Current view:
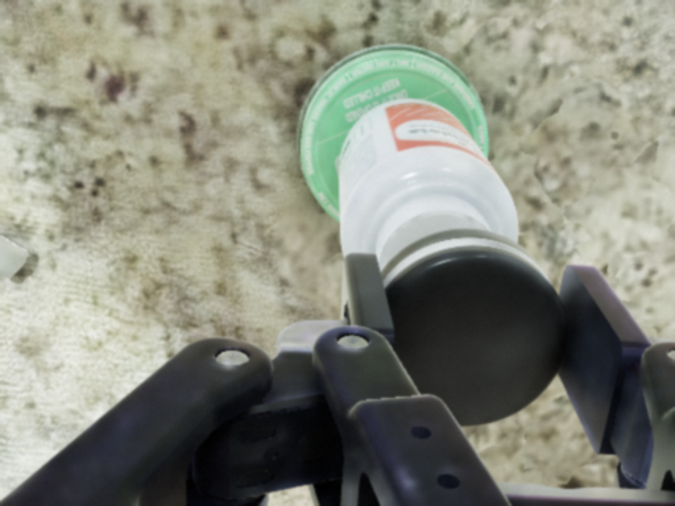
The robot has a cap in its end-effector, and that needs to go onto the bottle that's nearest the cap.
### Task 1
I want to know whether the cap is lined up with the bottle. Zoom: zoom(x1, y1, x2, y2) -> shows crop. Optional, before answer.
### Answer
zoom(250, 150, 570, 470)
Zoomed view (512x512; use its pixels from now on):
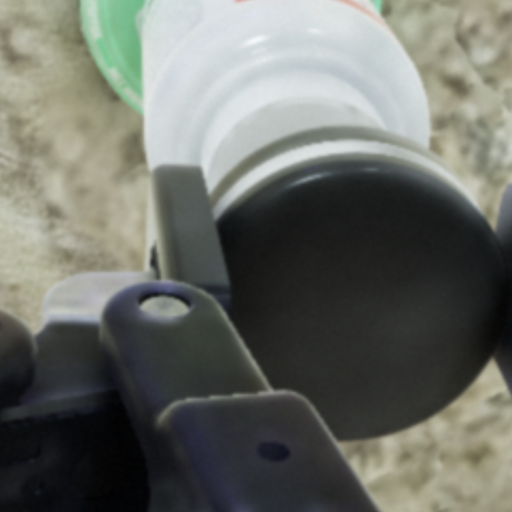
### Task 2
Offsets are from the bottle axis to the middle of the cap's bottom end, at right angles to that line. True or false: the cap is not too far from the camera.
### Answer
True
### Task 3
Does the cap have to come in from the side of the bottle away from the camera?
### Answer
No
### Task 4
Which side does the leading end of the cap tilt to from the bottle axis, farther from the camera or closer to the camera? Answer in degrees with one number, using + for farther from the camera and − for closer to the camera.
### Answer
-1
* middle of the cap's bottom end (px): (334, 261)
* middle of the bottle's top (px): (304, 190)
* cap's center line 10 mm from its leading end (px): (346, 296)
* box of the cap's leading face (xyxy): [186, 123, 483, 387]
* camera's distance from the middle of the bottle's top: 20.7 cm
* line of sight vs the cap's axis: 28°
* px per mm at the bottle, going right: 6.3
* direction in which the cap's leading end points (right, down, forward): [-0.01, -0.38, 0.92]
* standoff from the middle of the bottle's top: 33 mm
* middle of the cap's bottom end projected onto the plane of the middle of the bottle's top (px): (303, 172)
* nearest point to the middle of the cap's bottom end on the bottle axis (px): (334, 282)
